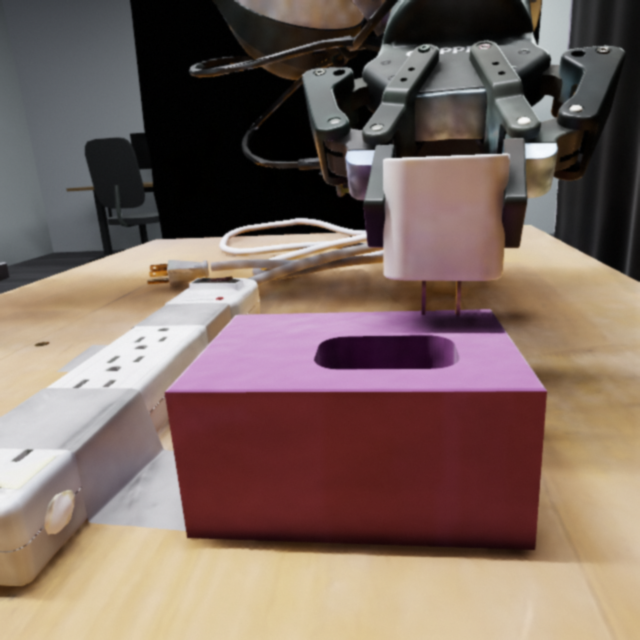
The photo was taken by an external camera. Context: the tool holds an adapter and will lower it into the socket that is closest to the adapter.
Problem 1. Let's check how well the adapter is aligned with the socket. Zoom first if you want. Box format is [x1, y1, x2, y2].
[250, 110, 590, 450]
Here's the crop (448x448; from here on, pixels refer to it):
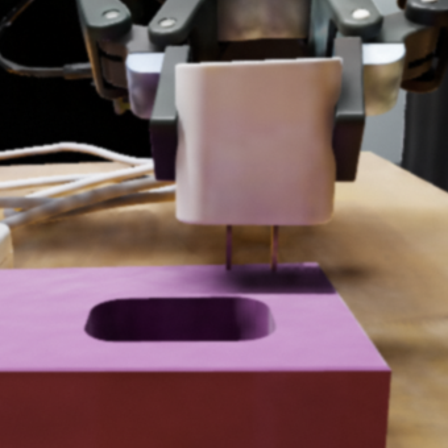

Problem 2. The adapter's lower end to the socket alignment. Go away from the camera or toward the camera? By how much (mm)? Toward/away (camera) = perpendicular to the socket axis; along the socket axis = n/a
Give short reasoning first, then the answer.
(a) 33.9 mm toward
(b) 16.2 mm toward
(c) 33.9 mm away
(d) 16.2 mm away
Leading end at (250, 269), socket at (178, 317)
Gap along the axis ≈ 2.4 mm
Pushed straight in, it lands at (250, 277)
Its miss has a component of 40.4 px away from the camera
Scale that way ≈ 1.19 px/mm
Offset = 40.4 / 1.19 = 33.9 mm
So: a

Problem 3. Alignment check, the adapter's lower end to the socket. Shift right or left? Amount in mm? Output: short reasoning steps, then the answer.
Leading end at (250, 269), socket at (178, 317)
Gap along the axis ≈ 2.4 mm
Pushed straight in, it lands at (250, 277)
Its miss has a component of 72.0 px right
Scale that way ≈ 3.77 px/mm
Offset = 72.0 / 3.77 = 19.1 mm
So: Left, 19.1 mm

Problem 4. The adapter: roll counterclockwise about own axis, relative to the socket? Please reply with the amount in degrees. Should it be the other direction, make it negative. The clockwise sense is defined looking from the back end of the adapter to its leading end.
-5

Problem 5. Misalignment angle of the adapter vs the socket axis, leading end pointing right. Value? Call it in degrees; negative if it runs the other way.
-1

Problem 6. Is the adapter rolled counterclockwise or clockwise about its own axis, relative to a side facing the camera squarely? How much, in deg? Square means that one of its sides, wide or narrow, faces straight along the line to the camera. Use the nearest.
Counterclockwise, 1°

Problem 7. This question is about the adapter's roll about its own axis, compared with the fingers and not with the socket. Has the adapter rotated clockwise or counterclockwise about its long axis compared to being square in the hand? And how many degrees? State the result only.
Counterclockwise, 3°
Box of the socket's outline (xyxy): [85, 296, 276, 342]
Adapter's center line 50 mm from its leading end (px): (255, 90)
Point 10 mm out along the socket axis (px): (177, 279)
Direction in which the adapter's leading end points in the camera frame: [0.04, 0.96, 0.29]
